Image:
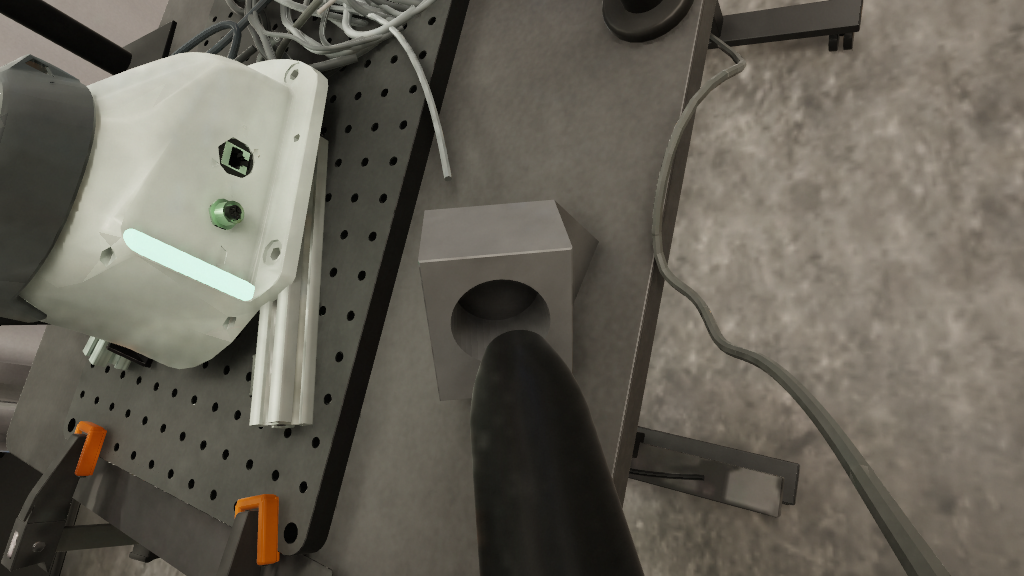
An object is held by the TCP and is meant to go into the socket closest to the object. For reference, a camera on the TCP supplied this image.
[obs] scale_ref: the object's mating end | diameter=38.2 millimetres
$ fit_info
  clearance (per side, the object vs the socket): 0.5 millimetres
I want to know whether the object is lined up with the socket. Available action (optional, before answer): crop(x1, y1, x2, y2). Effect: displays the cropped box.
crop(310, 176, 710, 576)
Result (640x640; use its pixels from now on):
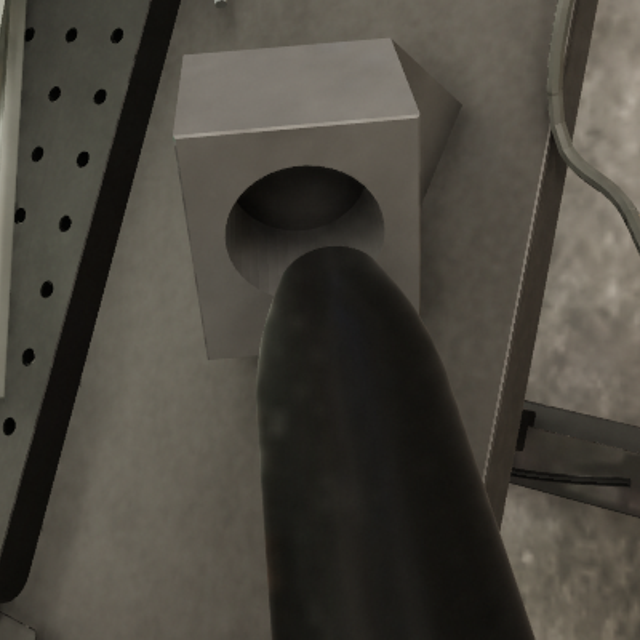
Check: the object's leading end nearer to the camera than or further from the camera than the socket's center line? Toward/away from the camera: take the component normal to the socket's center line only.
Further
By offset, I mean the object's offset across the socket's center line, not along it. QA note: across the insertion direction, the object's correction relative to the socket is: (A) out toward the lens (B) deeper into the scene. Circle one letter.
A
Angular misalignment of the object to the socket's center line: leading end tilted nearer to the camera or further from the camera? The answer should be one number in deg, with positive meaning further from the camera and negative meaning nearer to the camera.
-1.5
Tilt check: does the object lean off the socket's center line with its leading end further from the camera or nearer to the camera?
Nearer
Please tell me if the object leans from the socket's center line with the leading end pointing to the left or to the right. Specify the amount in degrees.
1.4 deg left
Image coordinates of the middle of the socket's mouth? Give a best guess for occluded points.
(305, 235)
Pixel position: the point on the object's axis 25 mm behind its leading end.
(344, 359)
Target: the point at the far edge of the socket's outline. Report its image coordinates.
(314, 299)
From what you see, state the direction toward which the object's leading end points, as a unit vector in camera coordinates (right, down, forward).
[-0.11, -0.52, 0.85]
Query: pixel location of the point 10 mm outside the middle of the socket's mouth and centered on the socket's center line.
(308, 259)
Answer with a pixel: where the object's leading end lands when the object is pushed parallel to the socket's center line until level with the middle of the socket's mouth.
(325, 249)
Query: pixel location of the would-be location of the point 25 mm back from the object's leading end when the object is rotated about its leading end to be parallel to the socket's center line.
(341, 357)
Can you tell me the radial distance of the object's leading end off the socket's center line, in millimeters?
7
